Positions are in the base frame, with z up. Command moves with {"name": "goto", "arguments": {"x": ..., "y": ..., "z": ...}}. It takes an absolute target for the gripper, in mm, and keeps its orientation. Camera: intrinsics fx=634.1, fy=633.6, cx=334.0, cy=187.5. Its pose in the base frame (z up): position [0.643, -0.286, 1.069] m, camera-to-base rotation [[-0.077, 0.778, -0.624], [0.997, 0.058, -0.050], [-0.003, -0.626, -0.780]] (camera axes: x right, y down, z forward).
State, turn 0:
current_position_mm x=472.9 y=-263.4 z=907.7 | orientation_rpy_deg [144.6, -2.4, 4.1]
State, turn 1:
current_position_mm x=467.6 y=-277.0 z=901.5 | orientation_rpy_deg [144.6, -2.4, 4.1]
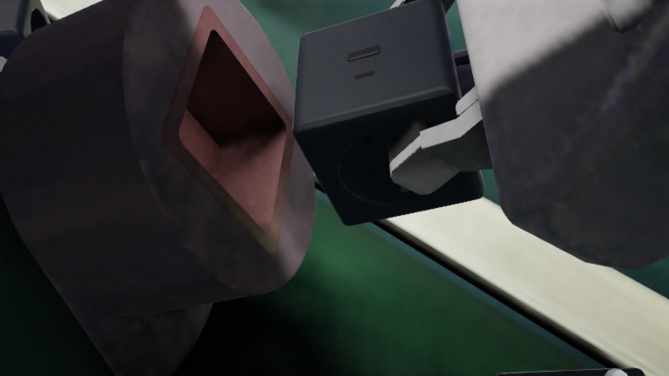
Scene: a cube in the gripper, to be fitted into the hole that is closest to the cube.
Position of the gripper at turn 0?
x=472.9 y=-263.4 z=907.7
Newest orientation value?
[144.6, -2.4, 4.1]
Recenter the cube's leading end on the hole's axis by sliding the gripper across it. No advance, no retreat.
{"name": "goto", "arguments": {"x": 478.0, "y": -286.1, "z": 920.4}}
